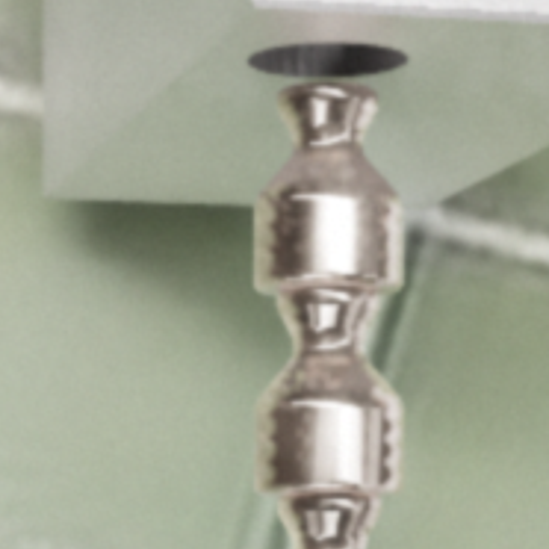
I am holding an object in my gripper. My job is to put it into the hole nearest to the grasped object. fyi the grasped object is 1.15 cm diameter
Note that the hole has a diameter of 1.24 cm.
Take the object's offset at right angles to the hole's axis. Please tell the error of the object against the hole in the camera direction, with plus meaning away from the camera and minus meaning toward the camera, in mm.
+4.6 mm
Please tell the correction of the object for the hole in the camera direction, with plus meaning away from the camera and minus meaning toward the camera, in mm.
-4.6 mm
